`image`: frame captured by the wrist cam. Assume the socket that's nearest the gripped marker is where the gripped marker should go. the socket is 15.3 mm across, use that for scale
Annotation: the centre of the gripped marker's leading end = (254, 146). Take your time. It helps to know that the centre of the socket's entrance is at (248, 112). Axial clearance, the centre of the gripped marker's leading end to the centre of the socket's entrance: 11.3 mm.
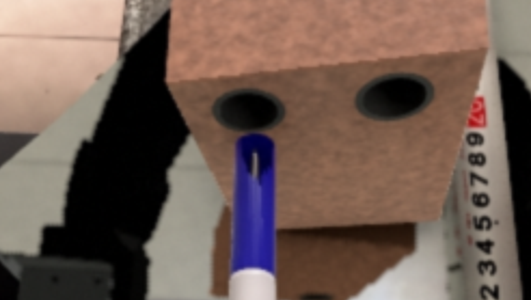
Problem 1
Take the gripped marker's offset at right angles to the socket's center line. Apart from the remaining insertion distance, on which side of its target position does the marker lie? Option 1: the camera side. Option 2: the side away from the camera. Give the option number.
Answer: 1
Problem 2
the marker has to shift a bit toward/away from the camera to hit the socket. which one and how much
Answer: away, 2.1 mm
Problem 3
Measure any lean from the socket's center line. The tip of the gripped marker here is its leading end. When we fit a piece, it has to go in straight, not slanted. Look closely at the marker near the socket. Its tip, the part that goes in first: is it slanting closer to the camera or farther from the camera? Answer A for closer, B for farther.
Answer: B
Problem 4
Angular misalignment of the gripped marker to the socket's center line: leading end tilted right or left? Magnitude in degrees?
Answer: left, 1°
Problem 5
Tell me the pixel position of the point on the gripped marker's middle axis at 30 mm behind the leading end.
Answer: (253, 247)
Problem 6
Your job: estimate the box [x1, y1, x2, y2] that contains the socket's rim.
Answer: [218, 93, 278, 129]
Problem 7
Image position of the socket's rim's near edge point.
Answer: (249, 93)
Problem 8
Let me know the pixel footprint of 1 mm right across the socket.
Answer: 3.8
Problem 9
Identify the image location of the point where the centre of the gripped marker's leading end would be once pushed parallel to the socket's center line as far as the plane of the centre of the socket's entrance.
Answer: (256, 107)
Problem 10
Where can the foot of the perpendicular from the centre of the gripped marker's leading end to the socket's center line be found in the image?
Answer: (247, 151)
